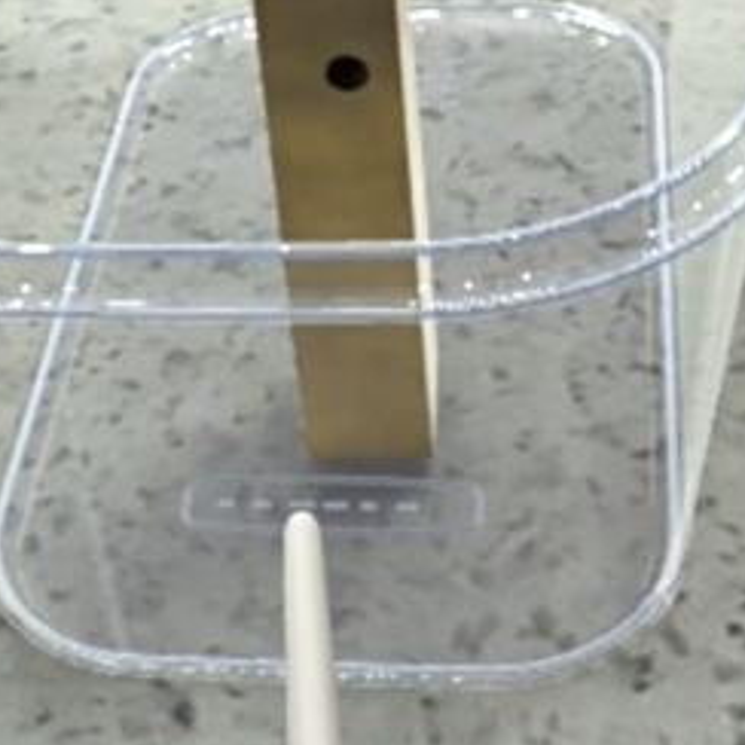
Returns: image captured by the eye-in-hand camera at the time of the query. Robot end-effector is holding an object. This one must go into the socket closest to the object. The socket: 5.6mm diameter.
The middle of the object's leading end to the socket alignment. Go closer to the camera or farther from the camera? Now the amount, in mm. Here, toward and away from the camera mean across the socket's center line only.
1 mm farther

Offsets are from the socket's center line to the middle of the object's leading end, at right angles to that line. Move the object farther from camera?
Yes

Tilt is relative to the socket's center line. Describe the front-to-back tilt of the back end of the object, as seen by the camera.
Leaning toward the camera

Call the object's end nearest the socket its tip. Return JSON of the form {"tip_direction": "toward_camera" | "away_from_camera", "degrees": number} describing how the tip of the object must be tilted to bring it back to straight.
{"tip_direction": "toward_camera", "degrees": 5.2}
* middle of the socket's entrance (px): (347, 73)
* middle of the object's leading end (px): (301, 519)
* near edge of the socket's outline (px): (348, 55)
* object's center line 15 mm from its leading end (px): (308, 631)
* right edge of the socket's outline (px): (369, 75)
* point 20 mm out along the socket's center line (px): (337, 168)
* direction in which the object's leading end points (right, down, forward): [0.00, -0.43, 0.90]
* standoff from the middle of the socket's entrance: 78 mm
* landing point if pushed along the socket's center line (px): (346, 68)
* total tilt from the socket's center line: 8.0°
